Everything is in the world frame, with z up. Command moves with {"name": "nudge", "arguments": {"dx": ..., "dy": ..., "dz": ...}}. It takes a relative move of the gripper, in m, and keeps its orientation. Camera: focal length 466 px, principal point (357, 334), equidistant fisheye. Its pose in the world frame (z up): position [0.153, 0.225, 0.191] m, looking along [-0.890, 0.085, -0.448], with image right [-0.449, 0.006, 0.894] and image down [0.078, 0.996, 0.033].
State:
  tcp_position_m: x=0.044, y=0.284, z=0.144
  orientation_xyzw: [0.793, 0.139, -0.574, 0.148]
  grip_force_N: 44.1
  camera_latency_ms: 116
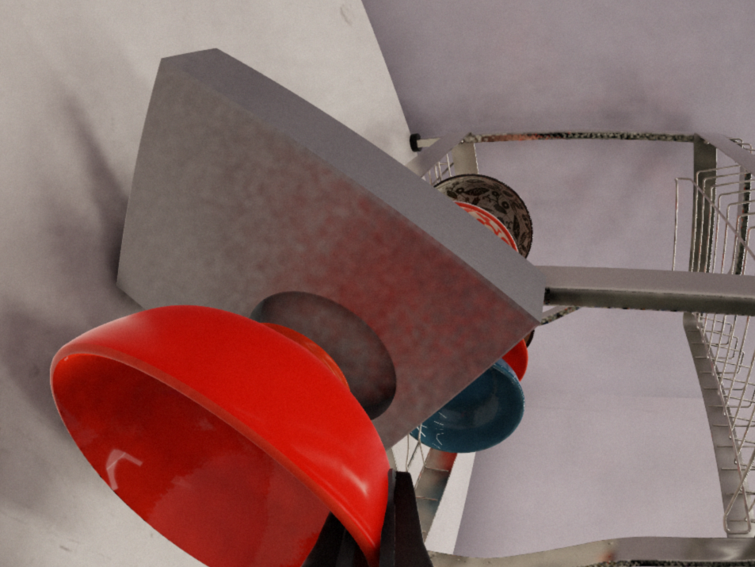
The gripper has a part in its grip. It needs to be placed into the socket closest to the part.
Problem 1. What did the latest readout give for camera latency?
116 ms
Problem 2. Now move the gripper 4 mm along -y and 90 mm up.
{"name": "nudge", "arguments": {"dx": 0.000, "dy": -0.004, "dz": 0.090}}
